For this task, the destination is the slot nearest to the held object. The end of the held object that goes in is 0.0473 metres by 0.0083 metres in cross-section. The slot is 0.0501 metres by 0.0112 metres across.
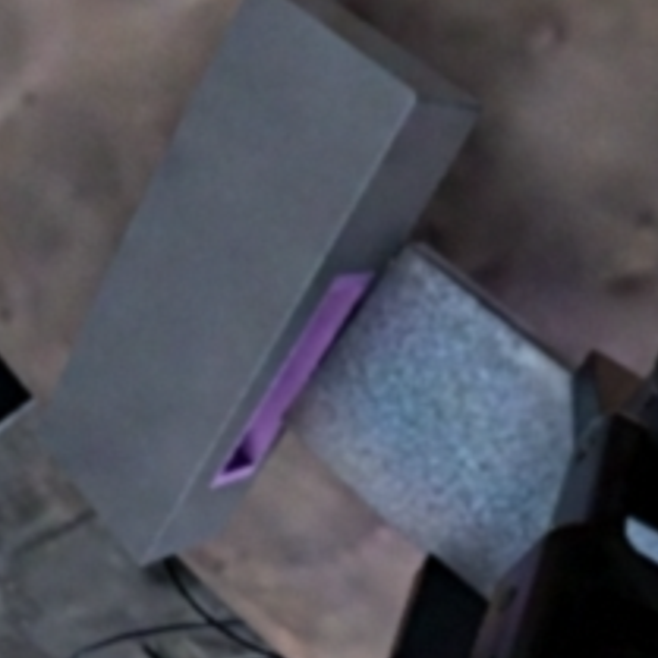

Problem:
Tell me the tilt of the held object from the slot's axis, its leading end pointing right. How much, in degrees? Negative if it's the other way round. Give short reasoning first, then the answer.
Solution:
Leading end at x=347, y=332
30 mm back along its center line: x=458, y=429
If it were straight, that would be at x=457, y=430
The difference has a component of 0.9 px right
At about 5.27 px/mm, that's 0.9 / 5.27 = 0.2 mm
Its rear end leans asin(0.2 / 30) = 0° that way
So: 0
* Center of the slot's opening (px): x=288, y=386
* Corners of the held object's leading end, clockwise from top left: x=400, y=238, x=420, y=239, x=300, y=413, x=278, y=419
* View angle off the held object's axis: 69°
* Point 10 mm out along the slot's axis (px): x=322, y=420
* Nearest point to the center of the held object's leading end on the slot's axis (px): x=289, y=387
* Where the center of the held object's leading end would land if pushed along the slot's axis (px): x=347, y=331
